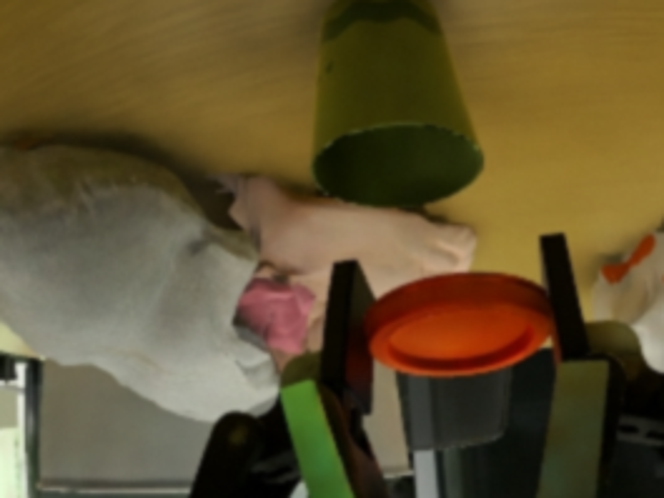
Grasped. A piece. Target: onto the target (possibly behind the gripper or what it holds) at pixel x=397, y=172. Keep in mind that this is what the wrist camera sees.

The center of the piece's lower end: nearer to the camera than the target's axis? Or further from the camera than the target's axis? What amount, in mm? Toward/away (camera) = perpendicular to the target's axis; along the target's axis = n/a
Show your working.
Leading end at x=458, y=320, target at x=397, y=172
Gap along the axis ≈ 35.4 mm
Pushed straight on, it lands at x=449, y=200
Its miss has a component of 31.9 px further from the camera
Scale that way ≈ 1.59 px/mm
Offset = 31.9 / 1.59 = 20.1 mm
Final answer: 20.1 mm further
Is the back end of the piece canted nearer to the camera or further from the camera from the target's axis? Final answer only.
nearer
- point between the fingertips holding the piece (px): x=452, y=260
